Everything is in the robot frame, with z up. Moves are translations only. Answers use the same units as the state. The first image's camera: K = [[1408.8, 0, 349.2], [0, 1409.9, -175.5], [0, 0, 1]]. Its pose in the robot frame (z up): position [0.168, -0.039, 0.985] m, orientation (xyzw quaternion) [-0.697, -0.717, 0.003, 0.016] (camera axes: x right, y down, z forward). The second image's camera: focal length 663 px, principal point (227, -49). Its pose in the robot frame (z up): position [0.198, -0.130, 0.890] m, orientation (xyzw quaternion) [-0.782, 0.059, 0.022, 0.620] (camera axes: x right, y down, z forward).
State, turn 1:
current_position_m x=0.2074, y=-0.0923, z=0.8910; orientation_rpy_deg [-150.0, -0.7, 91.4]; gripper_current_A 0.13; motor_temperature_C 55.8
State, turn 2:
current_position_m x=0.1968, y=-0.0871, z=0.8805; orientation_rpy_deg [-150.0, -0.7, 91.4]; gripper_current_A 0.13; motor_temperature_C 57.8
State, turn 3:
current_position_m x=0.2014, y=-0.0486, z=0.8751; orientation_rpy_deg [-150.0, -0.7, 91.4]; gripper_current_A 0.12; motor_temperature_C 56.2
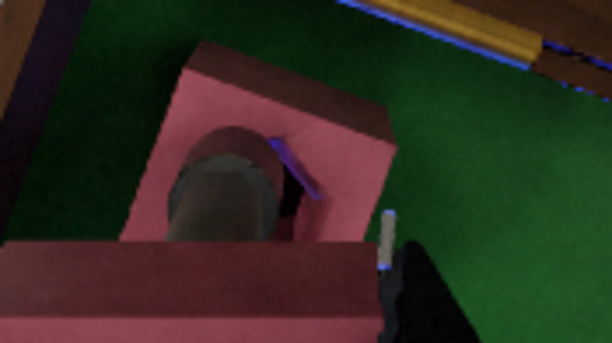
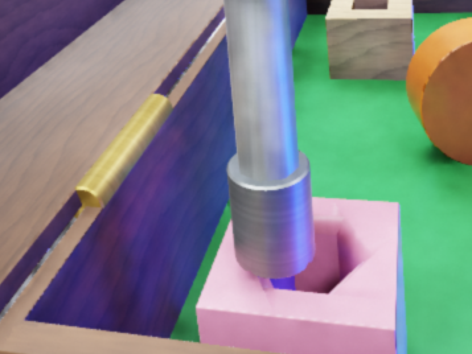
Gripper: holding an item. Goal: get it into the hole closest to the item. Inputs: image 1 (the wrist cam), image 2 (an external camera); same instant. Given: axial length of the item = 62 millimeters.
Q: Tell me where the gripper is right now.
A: x=0.2014, y=-0.0486, z=0.8751
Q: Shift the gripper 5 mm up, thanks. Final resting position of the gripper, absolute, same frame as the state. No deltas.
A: x=0.2014, y=-0.0486, z=0.8801
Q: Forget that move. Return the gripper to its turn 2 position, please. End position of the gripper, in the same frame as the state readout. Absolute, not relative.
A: x=0.1968, y=-0.0871, z=0.8805
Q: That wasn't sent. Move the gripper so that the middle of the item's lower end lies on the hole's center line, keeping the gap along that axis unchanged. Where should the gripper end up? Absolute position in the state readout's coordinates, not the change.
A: x=0.2061, y=-0.0466, z=0.8751
